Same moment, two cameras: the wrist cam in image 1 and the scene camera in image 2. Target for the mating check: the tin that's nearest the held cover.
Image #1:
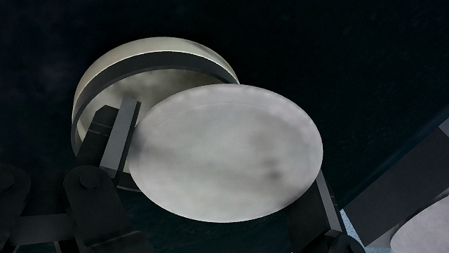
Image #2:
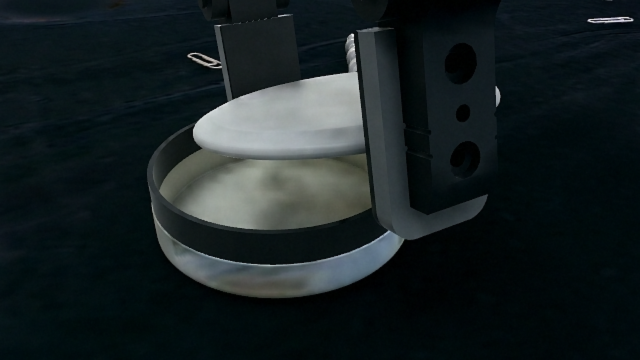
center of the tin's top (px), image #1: (167, 139)
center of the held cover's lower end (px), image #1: (225, 163)
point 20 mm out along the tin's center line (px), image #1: (173, 178)
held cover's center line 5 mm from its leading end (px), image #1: (225, 172)
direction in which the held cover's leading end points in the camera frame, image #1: [-0.02, -0.65, 0.76]
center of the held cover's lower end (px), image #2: (343, 112)
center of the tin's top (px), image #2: (281, 156)
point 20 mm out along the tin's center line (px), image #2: (278, 89)
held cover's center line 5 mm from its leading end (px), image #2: (341, 92)
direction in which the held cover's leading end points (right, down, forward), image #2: [0.14, 0.93, 0.33]
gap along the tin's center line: 18.1 mm
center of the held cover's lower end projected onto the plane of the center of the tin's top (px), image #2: (343, 176)
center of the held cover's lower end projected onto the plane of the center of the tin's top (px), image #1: (215, 130)
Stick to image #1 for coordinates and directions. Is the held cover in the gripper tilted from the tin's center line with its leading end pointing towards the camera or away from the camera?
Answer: away
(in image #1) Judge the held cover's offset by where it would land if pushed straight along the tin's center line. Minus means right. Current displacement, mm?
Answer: -20.2 mm
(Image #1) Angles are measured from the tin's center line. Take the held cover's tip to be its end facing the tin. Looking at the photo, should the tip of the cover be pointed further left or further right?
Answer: It should be pointed further left.
